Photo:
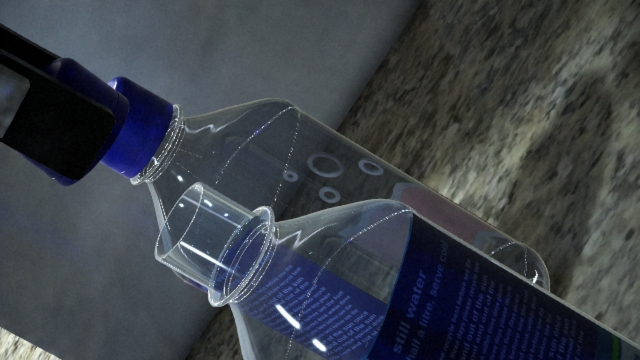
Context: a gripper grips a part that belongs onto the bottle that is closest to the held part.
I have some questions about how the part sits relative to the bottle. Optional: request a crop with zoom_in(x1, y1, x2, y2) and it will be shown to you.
zoom_in(40, 0, 320, 280)
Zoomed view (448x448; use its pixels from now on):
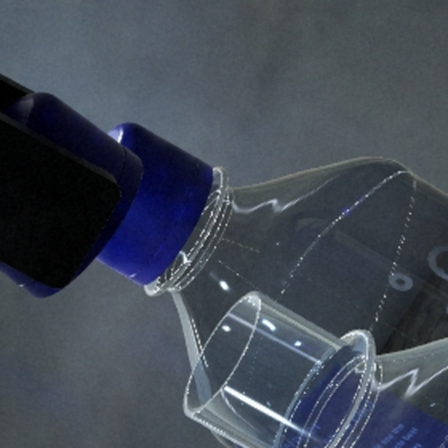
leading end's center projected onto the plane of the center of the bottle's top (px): (232,311)
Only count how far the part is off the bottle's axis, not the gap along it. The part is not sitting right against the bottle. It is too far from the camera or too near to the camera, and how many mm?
Too far from the camera, by 8.0 mm.
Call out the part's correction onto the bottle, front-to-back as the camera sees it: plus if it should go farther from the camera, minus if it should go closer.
-8.0 mm
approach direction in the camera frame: [0.81, 0.48, 0.33]
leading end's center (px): (87,227)
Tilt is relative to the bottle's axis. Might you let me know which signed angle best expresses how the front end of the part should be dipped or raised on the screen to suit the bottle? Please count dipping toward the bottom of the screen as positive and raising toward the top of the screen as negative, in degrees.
-6°
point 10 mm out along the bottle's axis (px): (174,326)
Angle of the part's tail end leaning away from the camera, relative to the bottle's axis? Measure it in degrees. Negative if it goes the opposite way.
-4
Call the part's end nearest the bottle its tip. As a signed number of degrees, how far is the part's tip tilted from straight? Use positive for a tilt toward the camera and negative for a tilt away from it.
-4°
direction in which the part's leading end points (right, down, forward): [0.73, 0.57, 0.38]
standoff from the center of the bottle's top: 30.5 mm
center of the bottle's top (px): (222,353)
